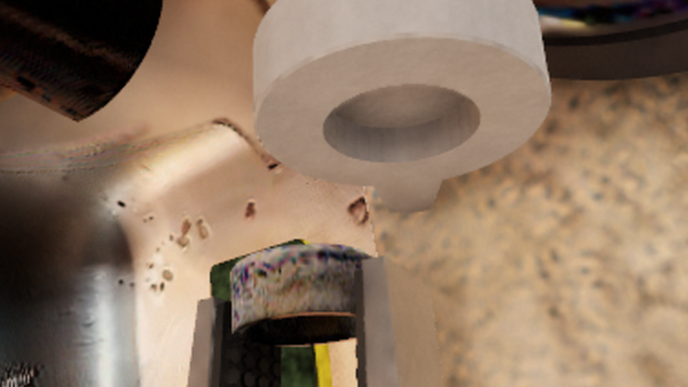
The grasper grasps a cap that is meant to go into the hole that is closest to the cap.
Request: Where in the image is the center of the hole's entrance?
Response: (401, 128)

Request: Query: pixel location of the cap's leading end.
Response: (304, 264)

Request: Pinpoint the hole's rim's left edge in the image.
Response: (322, 132)

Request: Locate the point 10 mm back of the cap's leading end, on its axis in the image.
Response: (307, 313)

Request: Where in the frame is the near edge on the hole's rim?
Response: (406, 83)

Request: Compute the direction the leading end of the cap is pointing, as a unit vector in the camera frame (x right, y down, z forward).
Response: [-0.09, -0.95, 0.29]

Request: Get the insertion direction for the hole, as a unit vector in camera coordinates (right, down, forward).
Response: [-0.06, -0.95, 0.31]

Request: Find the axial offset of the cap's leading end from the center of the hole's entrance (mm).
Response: 23.0

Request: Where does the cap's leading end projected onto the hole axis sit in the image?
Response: (410, 239)

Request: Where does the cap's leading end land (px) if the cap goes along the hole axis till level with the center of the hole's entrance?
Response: (301, 162)

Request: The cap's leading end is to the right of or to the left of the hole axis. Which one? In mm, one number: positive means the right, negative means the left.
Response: -20.8

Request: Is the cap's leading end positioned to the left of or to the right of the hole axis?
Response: left

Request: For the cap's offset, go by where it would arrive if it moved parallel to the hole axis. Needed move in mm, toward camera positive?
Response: 12.5 mm

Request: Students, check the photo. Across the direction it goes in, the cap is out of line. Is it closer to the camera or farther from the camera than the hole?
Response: Farther

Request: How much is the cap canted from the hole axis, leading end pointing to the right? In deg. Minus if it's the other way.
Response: -2

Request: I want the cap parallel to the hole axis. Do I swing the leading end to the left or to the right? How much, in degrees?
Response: 2° right

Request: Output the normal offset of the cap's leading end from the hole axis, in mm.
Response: 24.3
